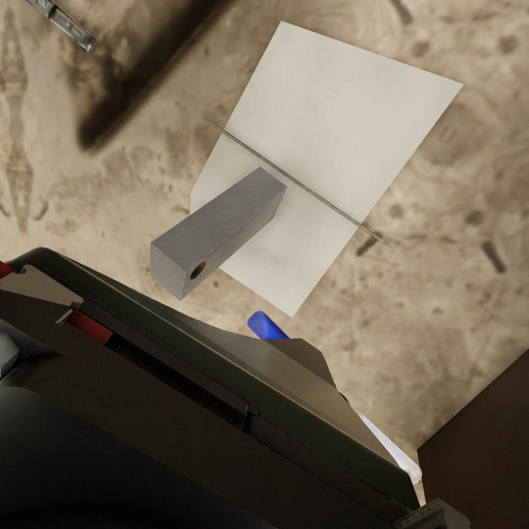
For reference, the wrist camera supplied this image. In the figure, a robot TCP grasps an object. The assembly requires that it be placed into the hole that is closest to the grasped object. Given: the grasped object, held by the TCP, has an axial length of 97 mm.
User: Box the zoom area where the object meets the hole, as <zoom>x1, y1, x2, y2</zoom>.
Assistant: <zoom>150, 220, 310, 380</zoom>
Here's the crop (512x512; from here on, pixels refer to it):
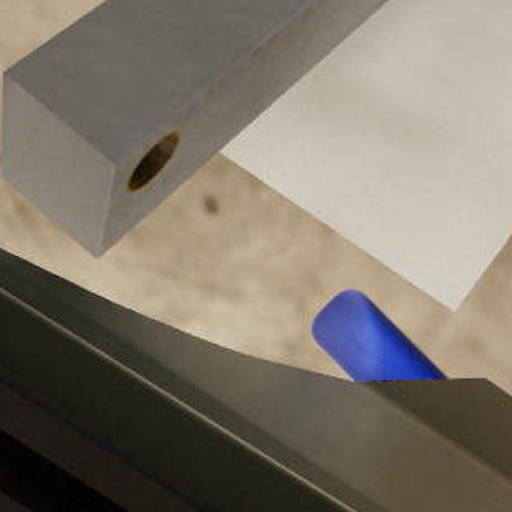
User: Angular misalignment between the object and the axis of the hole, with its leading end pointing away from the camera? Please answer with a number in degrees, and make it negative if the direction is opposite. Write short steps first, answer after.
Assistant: If it were straight, the object would be seen about 85° from end-on
It's seen about 85° from end-on
Its rear end leans 85 - 85 = 0°
So: 0
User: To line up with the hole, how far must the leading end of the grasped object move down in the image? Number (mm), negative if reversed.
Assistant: 0.0
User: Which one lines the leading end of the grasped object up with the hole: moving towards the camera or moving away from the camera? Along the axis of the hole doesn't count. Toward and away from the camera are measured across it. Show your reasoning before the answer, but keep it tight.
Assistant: Leading end at (326, 304), hole at (153, 162)
Gap along the axis ≈ 34.5 mm
Pushed straight in, it lands at (150, 158)
Its miss has a component of 5.1 px towards the camera
Scale that way ≈ 1.89 px/mm
Offset = 5.1 / 1.89 = 2.7 mm
So: away
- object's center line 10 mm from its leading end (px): (376, 352)
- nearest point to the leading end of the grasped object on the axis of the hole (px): (327, 305)
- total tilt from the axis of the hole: 4°
